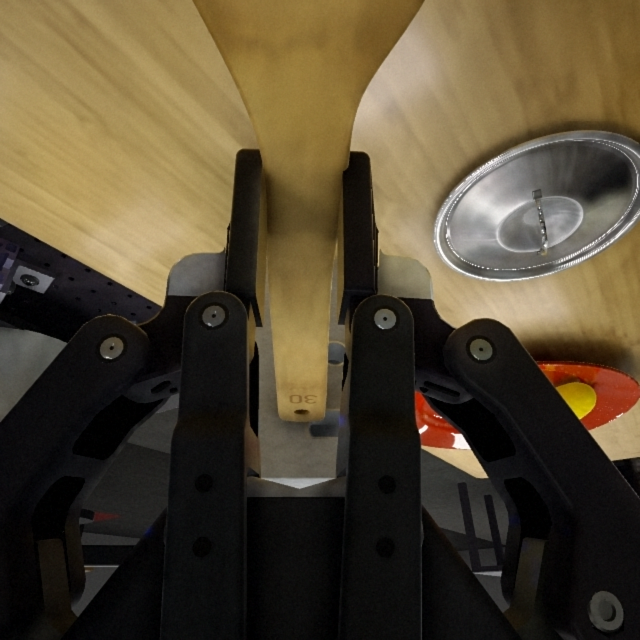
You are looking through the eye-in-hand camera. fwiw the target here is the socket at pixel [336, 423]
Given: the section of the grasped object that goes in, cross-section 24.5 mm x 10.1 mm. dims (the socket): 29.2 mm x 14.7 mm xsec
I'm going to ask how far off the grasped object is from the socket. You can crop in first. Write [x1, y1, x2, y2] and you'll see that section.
[210, 340, 390, 520]
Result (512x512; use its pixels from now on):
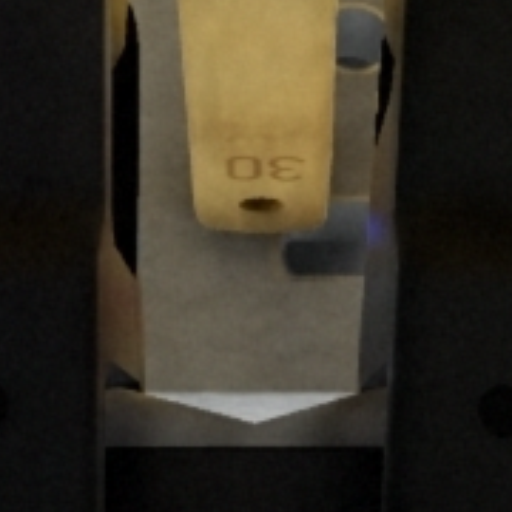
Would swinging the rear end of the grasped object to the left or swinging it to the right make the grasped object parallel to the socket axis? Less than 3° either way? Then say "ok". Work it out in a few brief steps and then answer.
Leading end at x=262, y=212
50 mm back along its center line: x=261, y=99
If it were straight, that would be at x=259, y=103
The difference has a component of 1.5 px to the right
At about 6.27 px/mm, that's 1.5 / 6.27 = 0.2 mm
Its rear end leans asin(0.2 / 50) = 0° that way
Final answer: ok
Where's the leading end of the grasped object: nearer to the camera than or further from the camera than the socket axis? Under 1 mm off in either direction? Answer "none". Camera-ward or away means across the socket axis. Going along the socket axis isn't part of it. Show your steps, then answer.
Leading end at x=262, y=212, socket at x=359, y=238
Gap along the axis ≈ 0.7 mm
Pushed straight in, it lands at x=262, y=213
Its miss has a component of 17.2 px further from the camera
Scale that way ≈ 5.03 px/mm
Offset = 17.2 / 5.03 = 3.4 mm
Final answer: further
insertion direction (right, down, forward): [-0.03, 0.52, 0.85]
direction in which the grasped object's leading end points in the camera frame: [-0.03, 0.54, 0.84]
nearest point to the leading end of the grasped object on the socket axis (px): x=359, y=236
